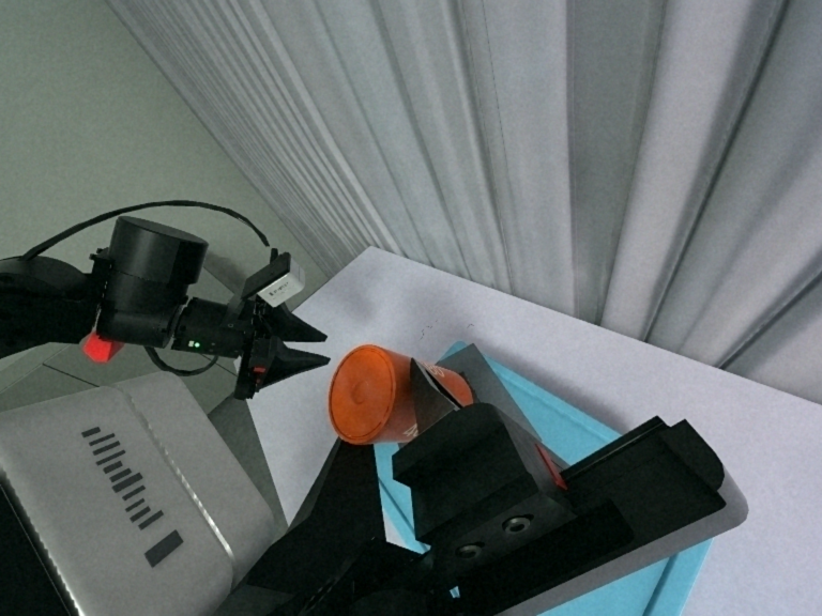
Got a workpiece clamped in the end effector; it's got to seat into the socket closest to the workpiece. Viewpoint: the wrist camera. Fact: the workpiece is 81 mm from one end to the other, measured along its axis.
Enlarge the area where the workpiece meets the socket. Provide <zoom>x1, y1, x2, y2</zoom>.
<zoom>350, 220, 610, 480</zoom>
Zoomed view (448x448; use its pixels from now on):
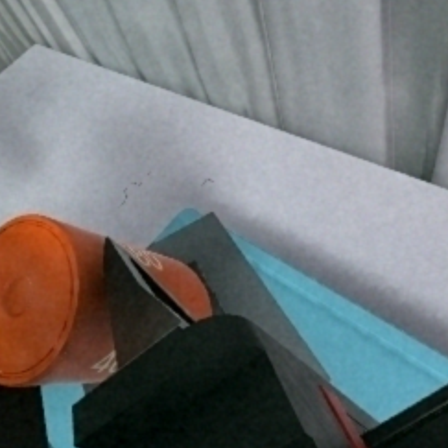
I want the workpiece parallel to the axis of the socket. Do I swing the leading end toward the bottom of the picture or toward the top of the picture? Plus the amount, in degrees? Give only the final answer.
17° down
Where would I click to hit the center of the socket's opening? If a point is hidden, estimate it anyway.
(170, 331)
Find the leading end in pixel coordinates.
(159, 315)
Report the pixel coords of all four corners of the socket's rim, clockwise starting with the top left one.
(102, 310), (195, 259), (253, 356), (141, 417)
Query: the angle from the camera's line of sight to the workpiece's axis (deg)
30
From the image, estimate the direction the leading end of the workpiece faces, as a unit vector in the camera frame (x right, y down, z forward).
[0.59, 0.33, 0.74]
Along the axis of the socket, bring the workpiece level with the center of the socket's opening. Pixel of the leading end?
(171, 332)
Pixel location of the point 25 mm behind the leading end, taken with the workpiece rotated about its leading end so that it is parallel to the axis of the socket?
(138, 286)
